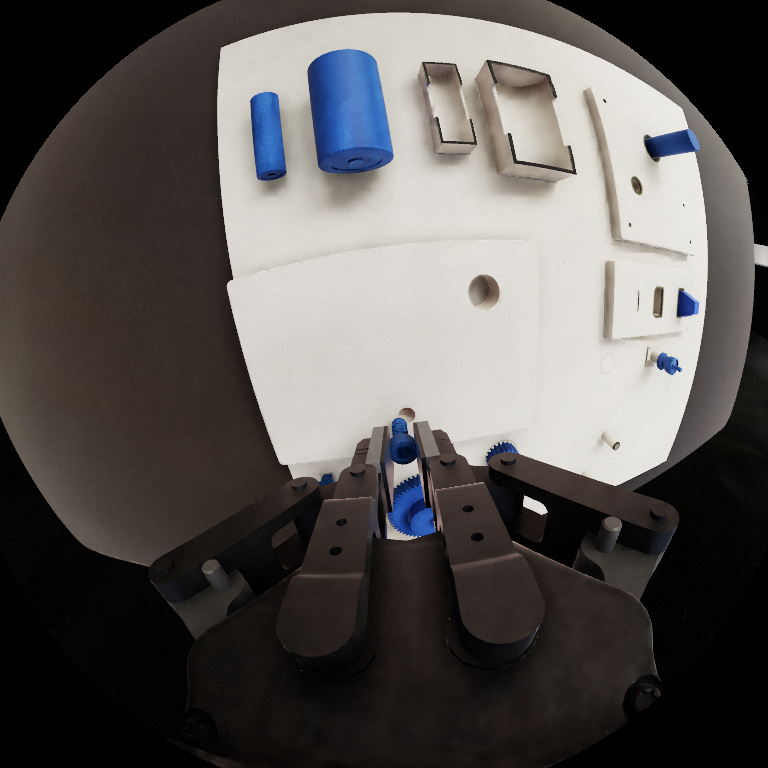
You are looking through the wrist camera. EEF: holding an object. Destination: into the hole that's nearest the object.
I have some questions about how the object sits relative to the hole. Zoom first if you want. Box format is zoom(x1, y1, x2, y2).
zoom(350, 380, 450, 480)
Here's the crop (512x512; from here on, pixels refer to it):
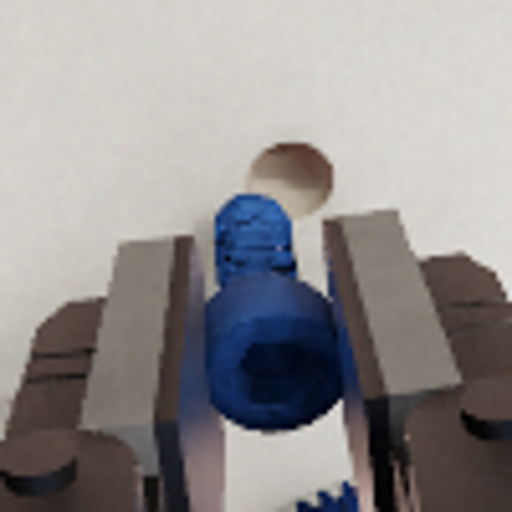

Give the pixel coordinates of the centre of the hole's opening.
[289, 183]

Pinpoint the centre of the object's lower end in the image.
[252, 226]

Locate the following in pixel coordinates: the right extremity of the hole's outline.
[333, 173]

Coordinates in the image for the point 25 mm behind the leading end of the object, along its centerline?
[273, 359]

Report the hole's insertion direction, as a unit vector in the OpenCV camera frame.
[-0.05, -0.39, 0.92]

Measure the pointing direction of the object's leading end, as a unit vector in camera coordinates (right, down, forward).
[-0.03, -0.33, 0.94]

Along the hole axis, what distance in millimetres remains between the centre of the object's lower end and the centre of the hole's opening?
1.5 mm

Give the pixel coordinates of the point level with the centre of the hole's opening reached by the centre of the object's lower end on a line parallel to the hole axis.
[250, 219]

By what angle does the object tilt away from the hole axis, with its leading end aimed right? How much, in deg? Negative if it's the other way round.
+1

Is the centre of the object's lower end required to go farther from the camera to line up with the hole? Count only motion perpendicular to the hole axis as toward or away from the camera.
No

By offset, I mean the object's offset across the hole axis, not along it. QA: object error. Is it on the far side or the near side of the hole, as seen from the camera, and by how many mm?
Far side, 3.2 mm
